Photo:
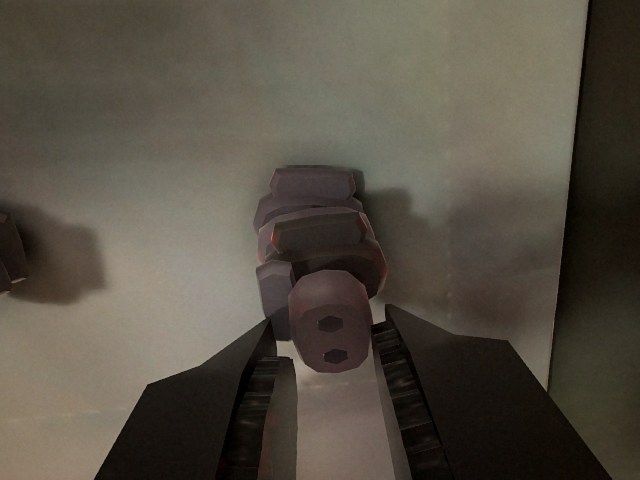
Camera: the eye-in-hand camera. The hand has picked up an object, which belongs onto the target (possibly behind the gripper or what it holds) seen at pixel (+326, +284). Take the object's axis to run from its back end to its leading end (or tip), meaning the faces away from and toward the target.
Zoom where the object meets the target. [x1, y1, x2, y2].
[240, 220, 430, 410]
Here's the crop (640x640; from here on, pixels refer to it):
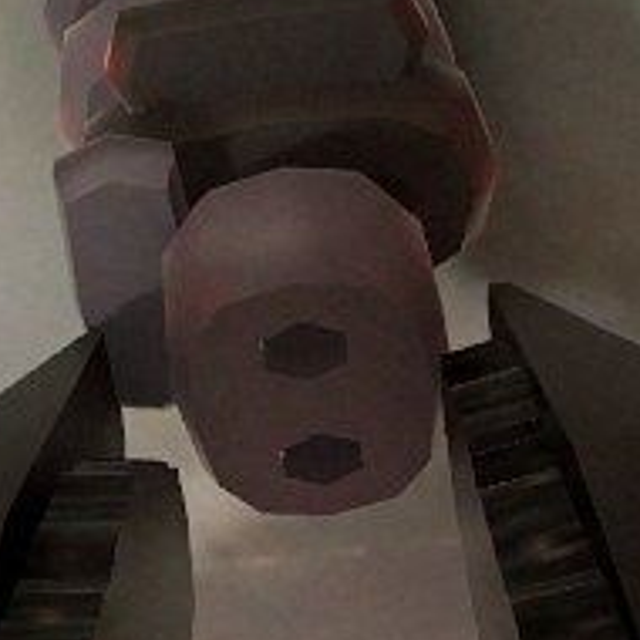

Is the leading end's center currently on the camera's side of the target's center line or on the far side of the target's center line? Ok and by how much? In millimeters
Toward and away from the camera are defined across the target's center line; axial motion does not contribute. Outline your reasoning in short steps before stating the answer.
Leading end at (301, 292), target at (290, 217)
Gap along the axis ≈ 2.6 mm
Pushed straight on, it lands at (298, 262)
Its miss has a component of 45.3 px away from the camera
Scale that way ≈ 15.42 px/mm
Offset = 45.3 / 15.42 = 2.9 mm
Final answer: far side, 2.9 mm

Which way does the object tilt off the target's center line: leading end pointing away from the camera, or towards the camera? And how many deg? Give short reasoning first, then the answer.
Leading end at (301, 292)
10 mm back along its center line: (319, 455)
If it were straight, that would be at (316, 424)
The difference has a component of 34.5 px away from the camera
At about 15.79 px/mm, that's 34.5 / 15.79 = 2.2 mm
Its back end leans asin(2.2 / 10) = 13° that way, so its leading end points towards the camera
Final answer: towards, 13°
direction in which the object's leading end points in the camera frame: [-0.07, -0.70, 0.71]
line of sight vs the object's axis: 51°
